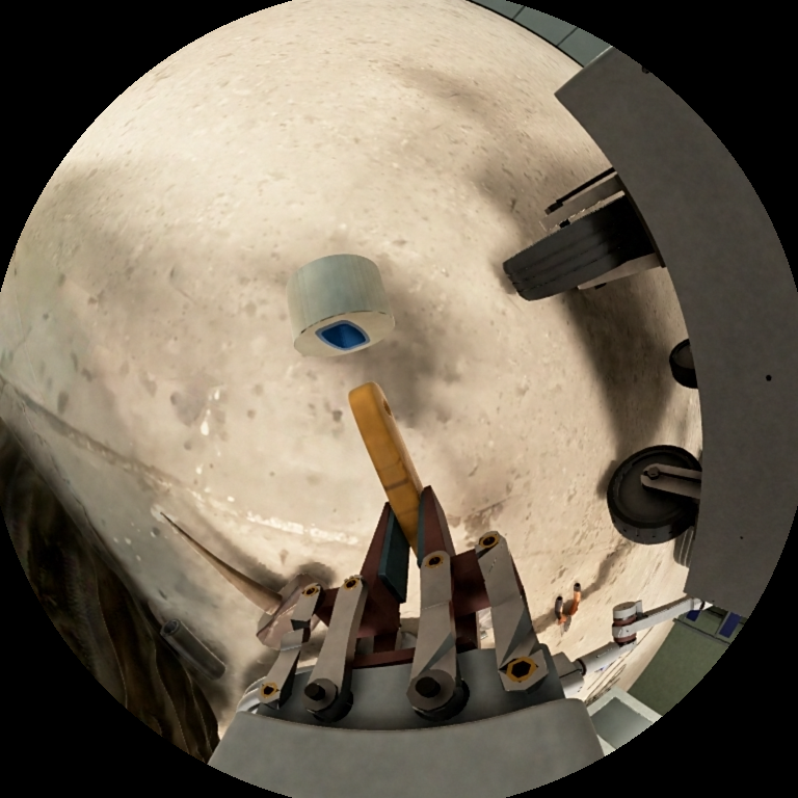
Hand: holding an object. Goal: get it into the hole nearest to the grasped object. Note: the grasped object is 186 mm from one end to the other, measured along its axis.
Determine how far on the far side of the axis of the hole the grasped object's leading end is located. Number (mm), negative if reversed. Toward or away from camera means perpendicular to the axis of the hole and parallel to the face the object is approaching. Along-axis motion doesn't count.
-2

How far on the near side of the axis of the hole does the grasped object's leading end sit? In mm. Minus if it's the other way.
+2

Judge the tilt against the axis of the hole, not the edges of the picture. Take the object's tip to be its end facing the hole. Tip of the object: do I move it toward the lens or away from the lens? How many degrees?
Toward the lens, 8°

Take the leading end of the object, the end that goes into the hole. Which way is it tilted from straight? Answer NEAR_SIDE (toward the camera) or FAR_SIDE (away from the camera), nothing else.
FAR_SIDE

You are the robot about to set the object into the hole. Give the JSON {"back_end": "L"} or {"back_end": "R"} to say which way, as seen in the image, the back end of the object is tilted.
{"back_end": "R"}

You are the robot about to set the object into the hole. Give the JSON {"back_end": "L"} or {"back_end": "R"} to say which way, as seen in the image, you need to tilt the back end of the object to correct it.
{"back_end": "L"}
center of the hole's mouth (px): (345, 337)
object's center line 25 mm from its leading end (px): (379, 426)
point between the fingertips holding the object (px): (414, 511)
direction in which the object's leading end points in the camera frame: [-0.38, -0.89, 0.25]

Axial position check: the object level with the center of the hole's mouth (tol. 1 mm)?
no
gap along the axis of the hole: 34 mm
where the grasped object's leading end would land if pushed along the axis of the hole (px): (350, 334)
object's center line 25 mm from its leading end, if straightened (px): (374, 429)
